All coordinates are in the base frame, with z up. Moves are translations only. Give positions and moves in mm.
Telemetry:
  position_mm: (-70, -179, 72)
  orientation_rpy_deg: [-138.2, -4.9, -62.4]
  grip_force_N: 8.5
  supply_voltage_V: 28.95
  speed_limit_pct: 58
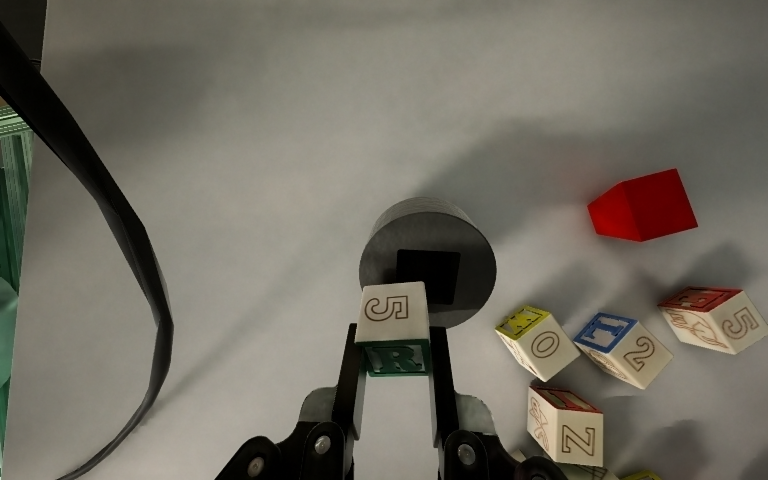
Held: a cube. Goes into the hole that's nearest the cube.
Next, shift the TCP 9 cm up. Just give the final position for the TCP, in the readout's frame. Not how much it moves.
(-70, -179, 162)
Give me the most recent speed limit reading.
58%
